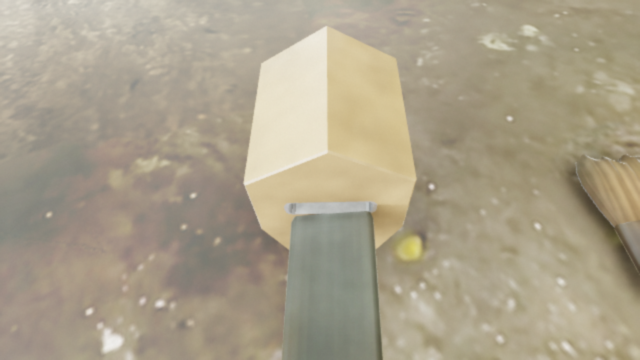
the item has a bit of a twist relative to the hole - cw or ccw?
ccw
